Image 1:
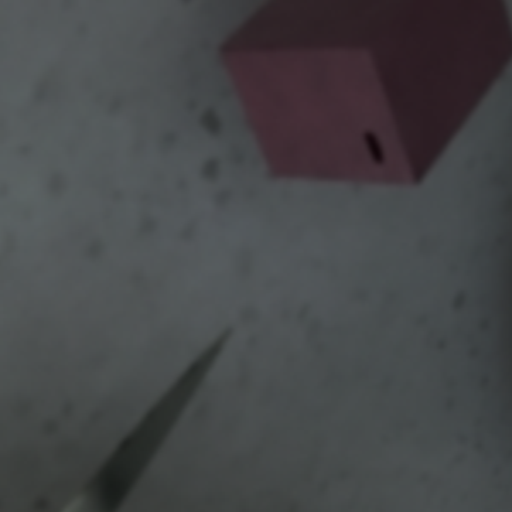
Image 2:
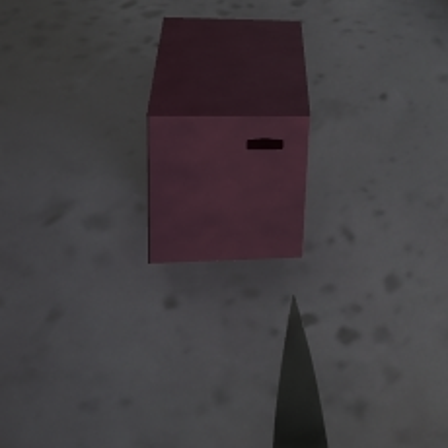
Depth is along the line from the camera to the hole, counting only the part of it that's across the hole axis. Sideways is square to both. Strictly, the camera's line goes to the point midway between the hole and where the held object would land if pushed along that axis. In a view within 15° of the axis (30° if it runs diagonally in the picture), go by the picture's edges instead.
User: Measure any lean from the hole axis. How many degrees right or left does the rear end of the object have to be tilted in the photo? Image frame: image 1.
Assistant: 1.9° left.

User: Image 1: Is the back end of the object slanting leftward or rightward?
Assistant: It slants rightward.

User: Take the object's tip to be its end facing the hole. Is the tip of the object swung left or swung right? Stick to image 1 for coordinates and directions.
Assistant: It's swung left.

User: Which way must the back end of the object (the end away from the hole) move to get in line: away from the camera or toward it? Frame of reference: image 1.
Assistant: Away from the camera

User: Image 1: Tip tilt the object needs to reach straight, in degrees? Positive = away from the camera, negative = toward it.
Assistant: -3.2°

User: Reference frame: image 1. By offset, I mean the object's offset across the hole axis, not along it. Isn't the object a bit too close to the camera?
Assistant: No

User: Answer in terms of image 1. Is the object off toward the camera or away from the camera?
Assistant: away from the camera
